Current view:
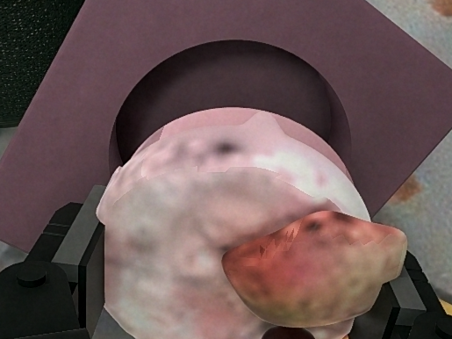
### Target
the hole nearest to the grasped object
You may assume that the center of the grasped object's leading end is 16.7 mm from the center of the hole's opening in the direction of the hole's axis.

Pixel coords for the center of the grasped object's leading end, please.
(237, 212)
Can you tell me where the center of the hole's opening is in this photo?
(231, 164)
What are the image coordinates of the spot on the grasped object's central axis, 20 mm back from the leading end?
(230, 262)
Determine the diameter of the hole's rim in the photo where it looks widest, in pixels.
244
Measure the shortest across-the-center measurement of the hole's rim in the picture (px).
223
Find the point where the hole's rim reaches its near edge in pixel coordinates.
(205, 43)
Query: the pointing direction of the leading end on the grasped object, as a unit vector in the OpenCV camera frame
[0.10, -0.61, 0.79]
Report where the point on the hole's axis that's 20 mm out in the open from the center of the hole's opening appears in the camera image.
(238, 196)
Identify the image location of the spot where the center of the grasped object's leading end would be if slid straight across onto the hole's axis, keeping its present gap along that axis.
(237, 190)
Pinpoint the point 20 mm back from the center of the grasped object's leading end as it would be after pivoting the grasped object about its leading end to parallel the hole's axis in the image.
(245, 253)
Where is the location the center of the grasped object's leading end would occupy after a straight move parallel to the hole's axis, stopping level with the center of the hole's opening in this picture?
(231, 184)
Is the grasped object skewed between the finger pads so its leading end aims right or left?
Right
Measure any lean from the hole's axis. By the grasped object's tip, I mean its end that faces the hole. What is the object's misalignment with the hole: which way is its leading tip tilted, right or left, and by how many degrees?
Right, 11.3 degrees
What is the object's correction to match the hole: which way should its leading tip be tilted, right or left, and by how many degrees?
Left, 11.3 degrees
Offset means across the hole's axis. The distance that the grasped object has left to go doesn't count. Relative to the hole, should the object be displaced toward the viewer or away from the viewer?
Toward the viewer
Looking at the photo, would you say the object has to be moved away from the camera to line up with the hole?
No
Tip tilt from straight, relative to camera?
5.6° toward the camera.
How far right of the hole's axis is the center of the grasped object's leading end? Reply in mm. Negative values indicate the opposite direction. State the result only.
-1
